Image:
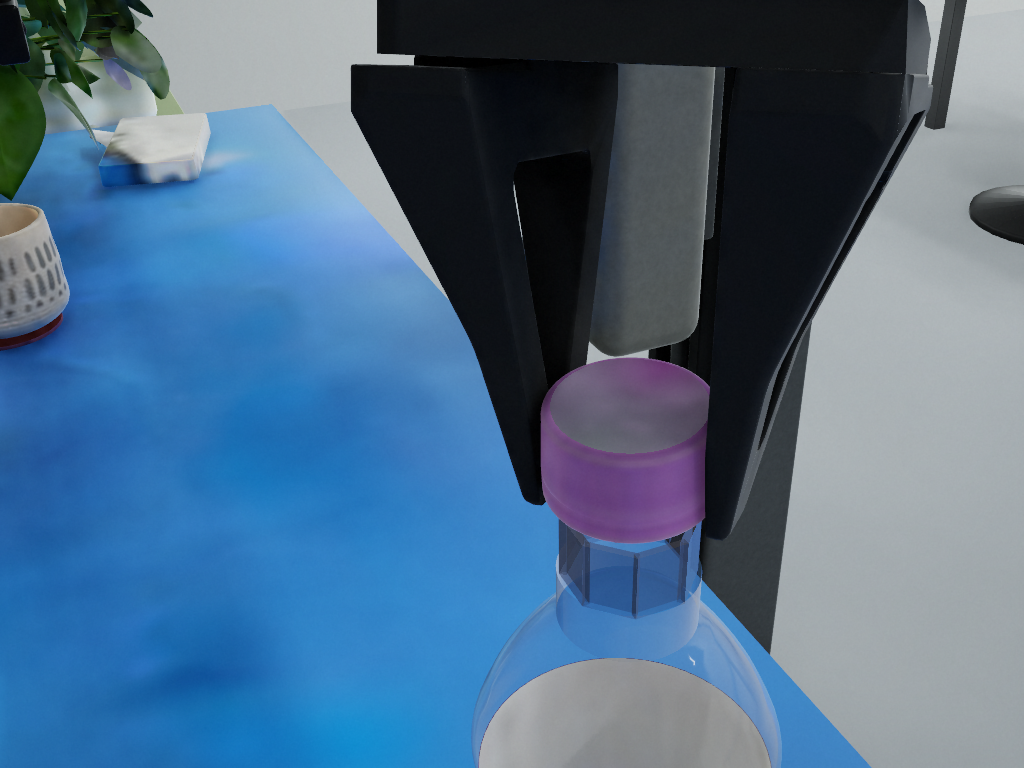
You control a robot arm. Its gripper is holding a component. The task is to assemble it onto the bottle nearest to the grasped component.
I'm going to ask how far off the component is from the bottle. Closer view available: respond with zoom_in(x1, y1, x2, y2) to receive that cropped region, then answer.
zoom_in(510, 350, 800, 640)
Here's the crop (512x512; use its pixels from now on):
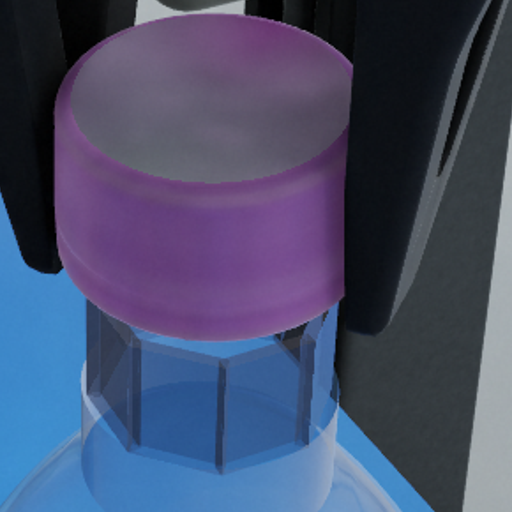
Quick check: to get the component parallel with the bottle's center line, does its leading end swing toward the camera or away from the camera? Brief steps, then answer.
If it were straight, the component would be seen about 55° from end-on
It's seen about 50° from end-on
Its upper end leans 55 - 50 = 5° toward the camera, so its leading end points away from the camera
Answer: toward
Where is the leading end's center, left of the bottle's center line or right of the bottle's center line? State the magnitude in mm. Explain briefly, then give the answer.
Leading end at [212, 235], bottle at [212, 287]
Gap along the axis ≈ 6.0 mm
Pushed straight on, it lands at [210, 285]
Its miss has a component of 2.1 px left
Scale that way ≈ 10.23 px/mm
Offset = 2.1 / 10.23 = 0.2 mm
Answer: left, 0.2 mm
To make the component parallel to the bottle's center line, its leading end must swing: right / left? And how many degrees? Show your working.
Leading end at [212, 235]
10 mm back along its center line: [211, 154]
If it were straight, that would be at [215, 148]
The difference has a component of 3.4 px left
At about 10.69 px/mm, that's 3.4 / 10.69 = 0.3 mm
Its upper end leans asin(0.3 / 10) = 2° that way, so its leading end points right
Answer: left, 2 deg
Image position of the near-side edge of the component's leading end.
[209, 344]
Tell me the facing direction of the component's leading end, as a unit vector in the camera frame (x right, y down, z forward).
[0.07, 0.82, 0.57]
